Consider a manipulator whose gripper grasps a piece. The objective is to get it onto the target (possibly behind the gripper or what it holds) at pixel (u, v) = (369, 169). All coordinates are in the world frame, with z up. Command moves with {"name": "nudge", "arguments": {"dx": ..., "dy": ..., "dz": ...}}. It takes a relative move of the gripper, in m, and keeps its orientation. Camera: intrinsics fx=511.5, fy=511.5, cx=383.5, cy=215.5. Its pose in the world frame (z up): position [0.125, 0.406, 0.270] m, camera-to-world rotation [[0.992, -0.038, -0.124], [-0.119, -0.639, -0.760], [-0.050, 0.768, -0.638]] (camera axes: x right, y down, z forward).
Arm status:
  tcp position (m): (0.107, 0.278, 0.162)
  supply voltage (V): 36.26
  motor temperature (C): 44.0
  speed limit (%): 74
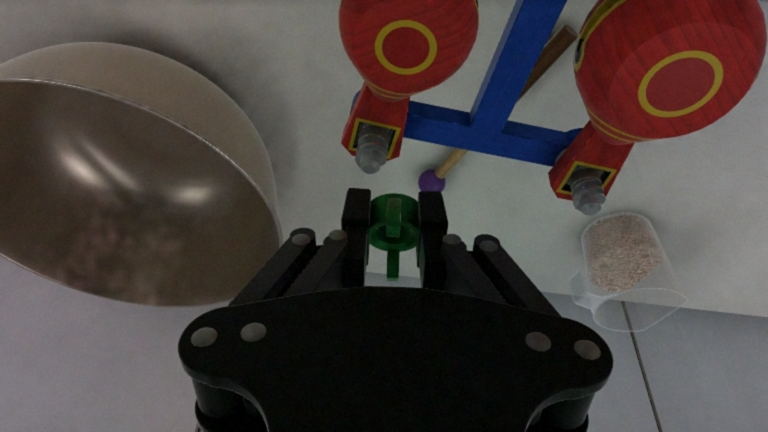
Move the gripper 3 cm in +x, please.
{"name": "nudge", "arguments": {"dx": 0.030, "dy": 0.000, "dz": 0.000}}
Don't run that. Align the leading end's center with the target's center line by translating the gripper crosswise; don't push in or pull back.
{"name": "nudge", "arguments": {"dx": -0.009, "dy": 0.005, "dz": 0.000}}
